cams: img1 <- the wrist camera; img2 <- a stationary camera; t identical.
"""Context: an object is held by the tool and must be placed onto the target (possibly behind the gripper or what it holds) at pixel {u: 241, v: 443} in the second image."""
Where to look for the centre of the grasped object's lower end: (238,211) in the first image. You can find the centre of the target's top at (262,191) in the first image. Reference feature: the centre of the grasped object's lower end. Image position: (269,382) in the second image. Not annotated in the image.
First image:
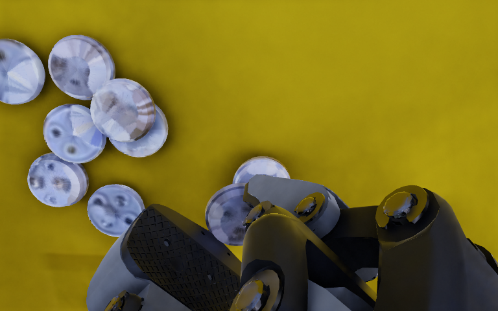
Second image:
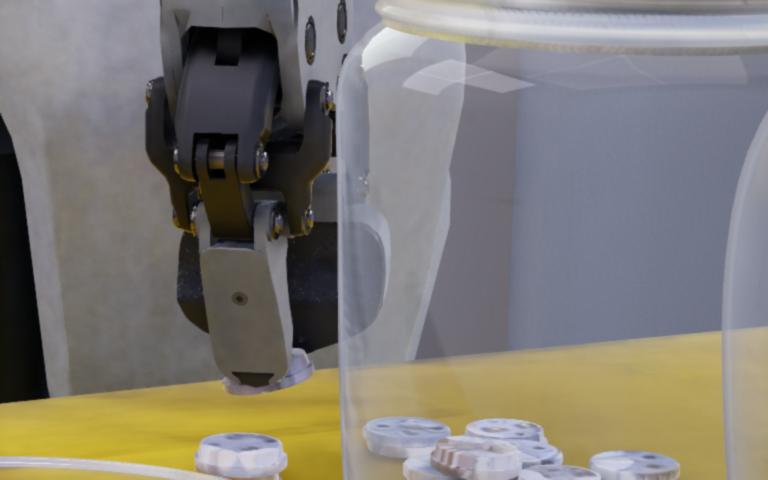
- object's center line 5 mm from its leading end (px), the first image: (240,219)
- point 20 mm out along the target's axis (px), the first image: (263,213)
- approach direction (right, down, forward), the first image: [0.00, -0.32, 0.95]
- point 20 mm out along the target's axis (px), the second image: (242,373)
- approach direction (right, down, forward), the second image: [-0.03, 0.98, 0.18]
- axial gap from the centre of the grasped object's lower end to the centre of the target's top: 16.2 mm
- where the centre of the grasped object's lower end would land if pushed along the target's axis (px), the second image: (268,438)
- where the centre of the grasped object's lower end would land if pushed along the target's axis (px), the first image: (239,193)
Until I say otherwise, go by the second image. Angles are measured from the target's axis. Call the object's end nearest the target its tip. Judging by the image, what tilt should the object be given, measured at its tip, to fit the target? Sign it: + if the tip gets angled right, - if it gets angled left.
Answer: -13°
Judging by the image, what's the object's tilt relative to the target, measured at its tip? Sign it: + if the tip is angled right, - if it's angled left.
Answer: 13°
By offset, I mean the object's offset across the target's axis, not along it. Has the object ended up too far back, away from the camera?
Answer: Yes
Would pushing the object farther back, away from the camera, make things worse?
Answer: Yes
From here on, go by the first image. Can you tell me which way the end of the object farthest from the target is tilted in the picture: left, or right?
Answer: Right
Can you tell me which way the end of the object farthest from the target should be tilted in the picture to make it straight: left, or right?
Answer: Left
